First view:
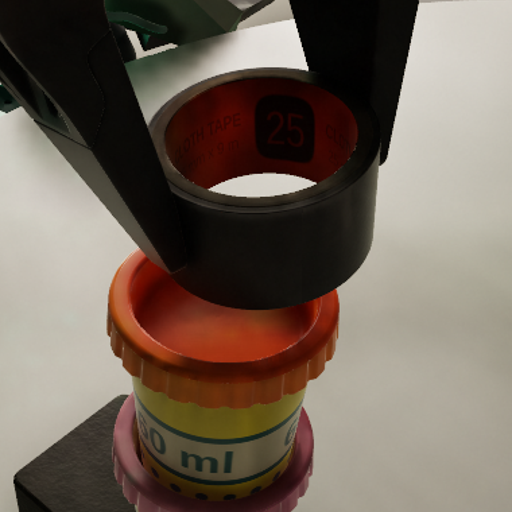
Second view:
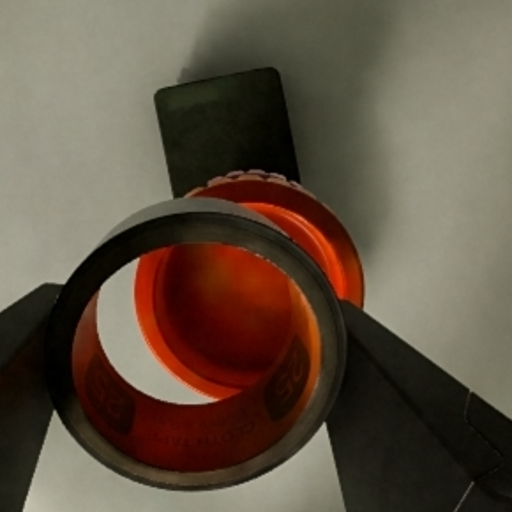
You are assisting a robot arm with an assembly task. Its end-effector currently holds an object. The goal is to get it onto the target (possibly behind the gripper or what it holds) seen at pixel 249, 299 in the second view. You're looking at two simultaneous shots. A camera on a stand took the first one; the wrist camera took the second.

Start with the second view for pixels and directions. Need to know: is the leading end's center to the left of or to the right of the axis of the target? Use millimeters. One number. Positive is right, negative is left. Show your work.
Leading end at (194, 316), target at (249, 299)
Gap along the axis ≈ 11.7 mm
Pushed straight on, it lands at (199, 300)
Its miss has a component of 48.2 px left
Scale that way ≈ 4.74 px/mm
Offset = 48.2 / 4.74 = 10.2 mm
Answer: -10.2
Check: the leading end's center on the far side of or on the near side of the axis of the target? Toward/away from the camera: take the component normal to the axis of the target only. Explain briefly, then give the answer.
The second view: leading end at (194, 316), target at (249, 299)
The first view: leading end at (263, 230), target at (223, 292)
Let g be the gap along the axis, d the offset away from the second view's camera, and s the offset to the right in the second view
s ≈ -10.2 mm
In the second view it looks 3.5 mm out along the axis: 0.26 g + 0.95 d + 0.16 s = 3.5
In the first view it looks 13.5 mm out along the axis: 0.74 g + 0.57 d - 0.35 s = 13.5
Solving: g = 11.7 mm, d = 2.2 mm
Answer: Far side
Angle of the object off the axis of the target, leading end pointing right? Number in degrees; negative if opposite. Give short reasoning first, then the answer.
Leading end at (194, 316)
20 mm back along its center line: (198, 353)
If it were straight, that would be at (181, 352)
The difference has a component of 16.3 px right
At about 6.34 px/mm, that's 16.3 / 6.34 = 2.6 mm
Its tail end leans asin(2.6 / 20) = 7° that way, so its leading end points left
Answer: -7
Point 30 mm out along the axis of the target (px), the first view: (230, 177)
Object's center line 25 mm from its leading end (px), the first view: (258, 135)
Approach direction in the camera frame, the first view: [-0.02, 0.75, 0.66]
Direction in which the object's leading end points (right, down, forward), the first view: [0.09, 0.70, 0.71]
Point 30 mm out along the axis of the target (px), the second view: (248, 347)
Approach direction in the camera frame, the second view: [0.15, -0.13, 0.98]
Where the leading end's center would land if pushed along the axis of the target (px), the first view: (259, 272)
